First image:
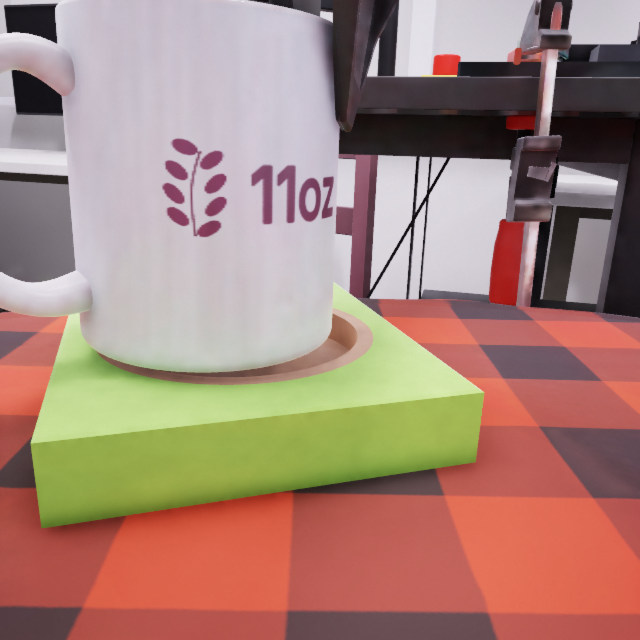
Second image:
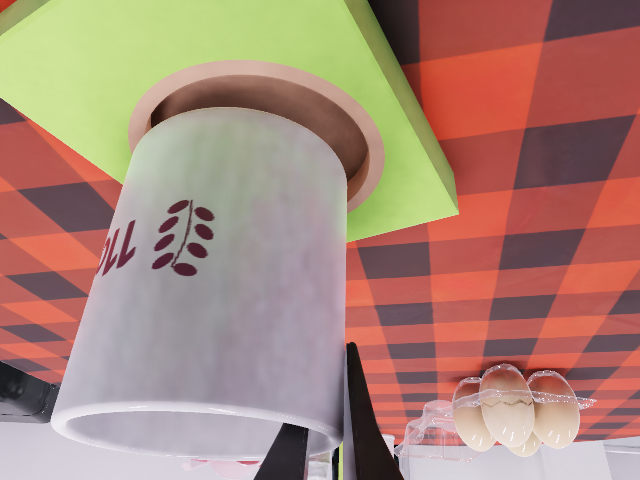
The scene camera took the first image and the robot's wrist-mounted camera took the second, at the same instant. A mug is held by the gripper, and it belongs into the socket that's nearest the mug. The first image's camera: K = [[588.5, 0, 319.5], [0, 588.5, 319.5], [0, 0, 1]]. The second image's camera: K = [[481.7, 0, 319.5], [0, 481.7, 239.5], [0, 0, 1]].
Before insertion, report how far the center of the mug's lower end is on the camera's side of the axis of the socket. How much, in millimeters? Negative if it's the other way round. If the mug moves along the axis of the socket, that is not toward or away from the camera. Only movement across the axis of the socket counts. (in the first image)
4.9
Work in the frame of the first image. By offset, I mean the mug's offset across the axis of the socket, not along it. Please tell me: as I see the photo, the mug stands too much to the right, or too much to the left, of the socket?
Too much to the left
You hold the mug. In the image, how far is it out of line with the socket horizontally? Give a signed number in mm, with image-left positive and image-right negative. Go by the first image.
+9.4 mm
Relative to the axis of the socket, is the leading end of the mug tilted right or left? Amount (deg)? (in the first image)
left, 1 degree
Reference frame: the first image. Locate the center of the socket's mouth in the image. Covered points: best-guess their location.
[238, 331]
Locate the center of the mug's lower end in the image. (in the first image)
[211, 330]
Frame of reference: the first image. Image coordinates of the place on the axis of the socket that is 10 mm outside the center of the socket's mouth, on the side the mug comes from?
[237, 304]
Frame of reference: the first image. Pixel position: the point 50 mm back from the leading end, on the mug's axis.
[210, 182]
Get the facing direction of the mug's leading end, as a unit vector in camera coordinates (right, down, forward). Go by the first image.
[-0.05, 0.95, 0.31]
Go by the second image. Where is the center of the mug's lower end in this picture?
[242, 181]
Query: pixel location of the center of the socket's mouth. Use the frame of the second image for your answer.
[258, 164]
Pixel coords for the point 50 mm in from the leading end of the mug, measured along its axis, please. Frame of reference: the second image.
[226, 295]
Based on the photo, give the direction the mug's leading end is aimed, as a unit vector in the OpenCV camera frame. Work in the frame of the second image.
[0.02, -0.85, 0.53]
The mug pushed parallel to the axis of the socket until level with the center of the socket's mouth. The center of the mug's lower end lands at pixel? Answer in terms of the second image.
[242, 176]
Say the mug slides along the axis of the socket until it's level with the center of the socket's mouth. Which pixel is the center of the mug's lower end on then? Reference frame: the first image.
[211, 336]
